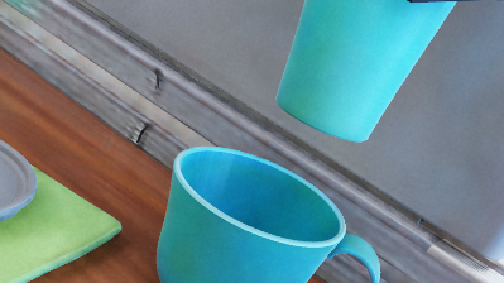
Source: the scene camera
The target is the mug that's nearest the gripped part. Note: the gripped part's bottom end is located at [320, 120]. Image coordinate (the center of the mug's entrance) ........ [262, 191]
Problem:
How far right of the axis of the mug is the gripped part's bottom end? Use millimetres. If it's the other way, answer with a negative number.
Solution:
7
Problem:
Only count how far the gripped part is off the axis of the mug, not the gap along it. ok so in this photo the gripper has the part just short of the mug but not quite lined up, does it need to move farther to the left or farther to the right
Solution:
farther to the left
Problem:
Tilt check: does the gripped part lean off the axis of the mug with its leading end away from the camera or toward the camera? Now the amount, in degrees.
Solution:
Toward, 3°
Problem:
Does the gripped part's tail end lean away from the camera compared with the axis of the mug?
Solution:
Yes
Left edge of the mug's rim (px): [183, 155]
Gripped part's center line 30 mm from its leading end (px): [365, 22]
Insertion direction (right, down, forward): [-0.36, 0.80, 0.49]
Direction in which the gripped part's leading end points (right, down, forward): [-0.36, 0.82, 0.44]
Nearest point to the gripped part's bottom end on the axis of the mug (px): [298, 111]
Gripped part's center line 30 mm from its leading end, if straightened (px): [365, 23]
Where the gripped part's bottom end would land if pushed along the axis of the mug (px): [283, 199]
